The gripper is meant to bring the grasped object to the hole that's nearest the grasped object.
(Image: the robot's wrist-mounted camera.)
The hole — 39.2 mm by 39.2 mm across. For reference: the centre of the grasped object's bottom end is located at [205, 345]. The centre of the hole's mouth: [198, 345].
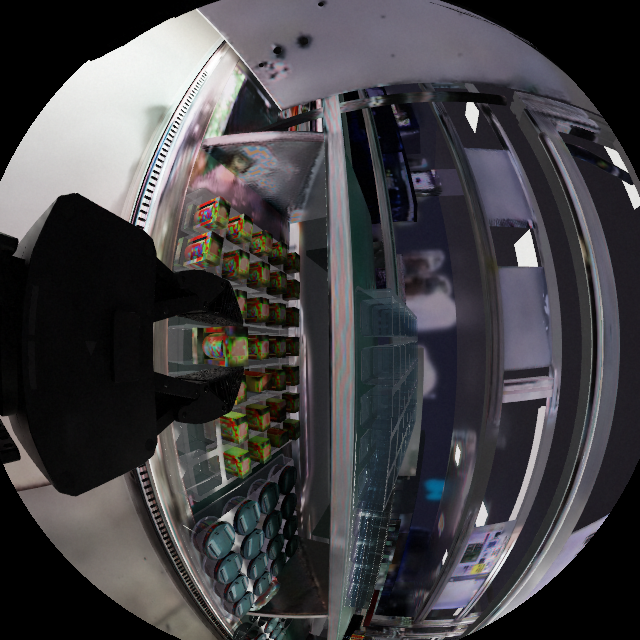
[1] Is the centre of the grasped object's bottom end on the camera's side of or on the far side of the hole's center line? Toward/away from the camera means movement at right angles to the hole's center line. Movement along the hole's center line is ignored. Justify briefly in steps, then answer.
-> Leading end at [205, 345], hole at [198, 345]
Gap along the axis ≈ 15.7 mm
Pushed straight in, it lands at [195, 345]
Its miss has a component of 3.5 px towards the camera
Scale that way ≈ 0.73 px/mm
Offset = 3.5 / 0.73 = 4.8 mm
=> camera's side
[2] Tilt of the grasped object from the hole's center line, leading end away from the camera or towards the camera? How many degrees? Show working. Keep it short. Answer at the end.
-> If it were straight, the grasped object would be seen about 42° from end-on
It's seen about 32° from end-on
Its tail end leans 42 - 32 = 10° towards the camera, so its leading end points away from the camera
=> 10 deg away
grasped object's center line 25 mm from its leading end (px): [220, 345]
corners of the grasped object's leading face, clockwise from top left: [191, 331], [218, 332], [218, 358], [192, 359]
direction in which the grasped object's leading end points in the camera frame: [-0.86, 0.06, 0.51]
